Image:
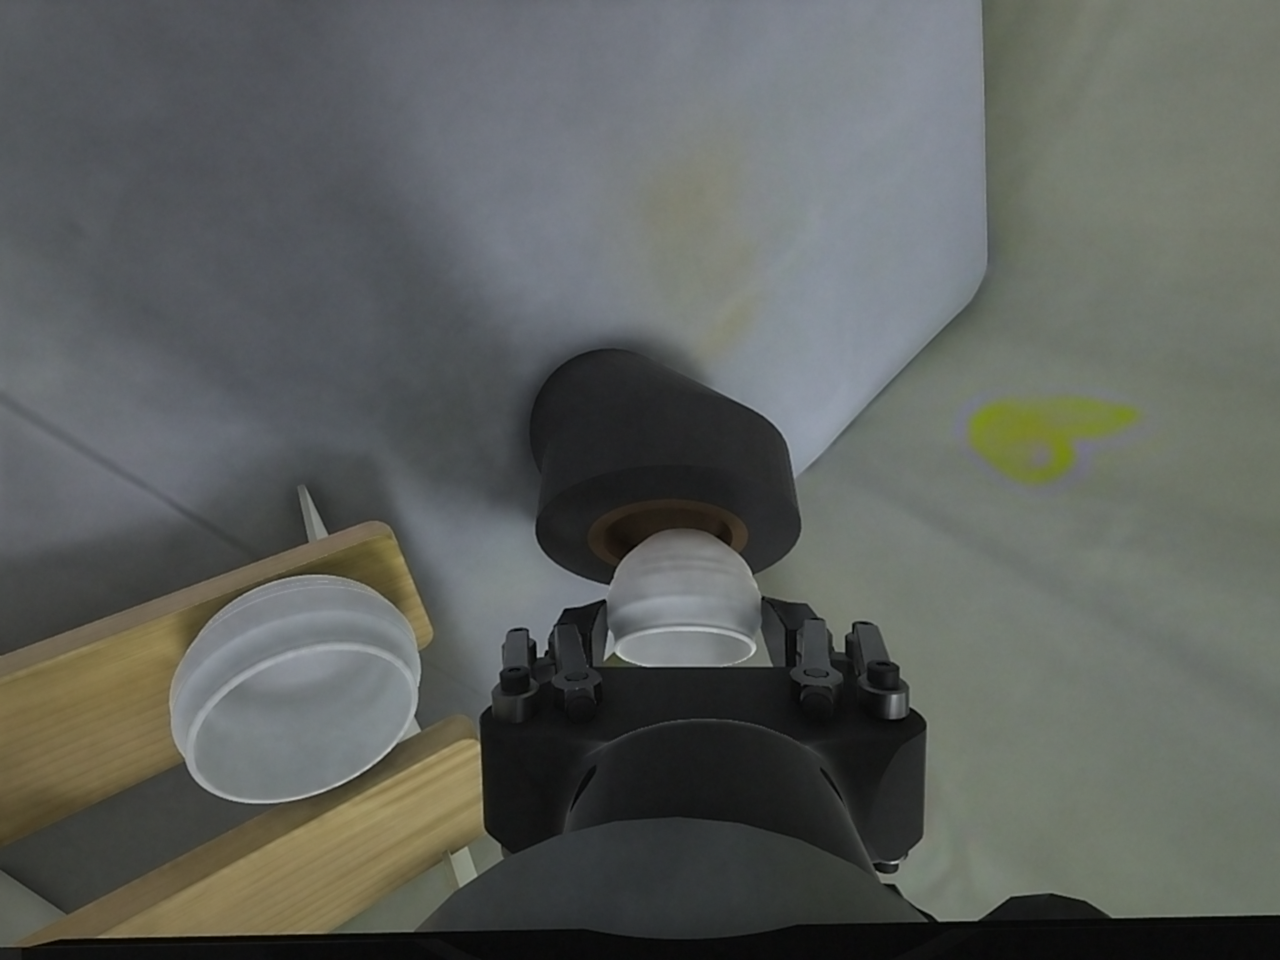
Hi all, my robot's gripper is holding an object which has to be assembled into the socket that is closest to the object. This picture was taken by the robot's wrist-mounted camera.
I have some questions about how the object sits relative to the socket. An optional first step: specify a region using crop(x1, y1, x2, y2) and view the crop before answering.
crop(530, 380, 840, 690)
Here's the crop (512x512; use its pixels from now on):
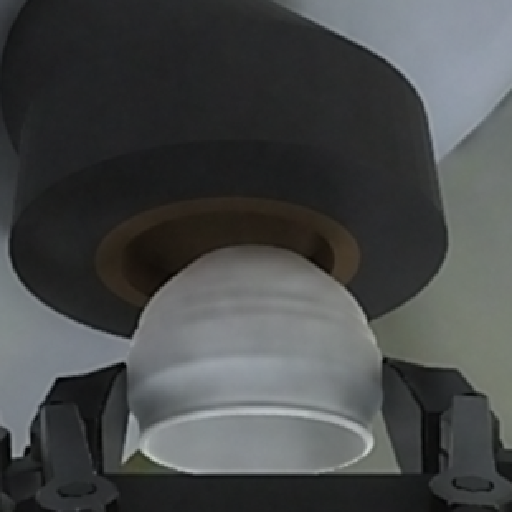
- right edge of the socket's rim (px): (334,263)
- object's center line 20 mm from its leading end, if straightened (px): (253,346)
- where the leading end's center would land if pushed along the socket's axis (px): (249,258)
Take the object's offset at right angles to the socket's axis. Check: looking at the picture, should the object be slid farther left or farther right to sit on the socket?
Farther left
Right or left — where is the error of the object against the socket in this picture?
Right
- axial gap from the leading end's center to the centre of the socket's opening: 4 mm
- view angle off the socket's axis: 62.5°
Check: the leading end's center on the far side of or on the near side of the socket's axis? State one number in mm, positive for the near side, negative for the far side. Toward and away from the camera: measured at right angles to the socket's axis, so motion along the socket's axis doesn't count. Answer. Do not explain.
4
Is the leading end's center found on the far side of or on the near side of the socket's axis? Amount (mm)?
4 mm to the near side
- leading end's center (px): (250,272)
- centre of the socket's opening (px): (226,266)
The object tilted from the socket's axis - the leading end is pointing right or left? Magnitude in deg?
0.8° right
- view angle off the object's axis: 63.6°
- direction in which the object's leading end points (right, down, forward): [0.02, -0.84, 0.54]
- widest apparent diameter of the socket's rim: 215 px
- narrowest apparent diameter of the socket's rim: 100 px
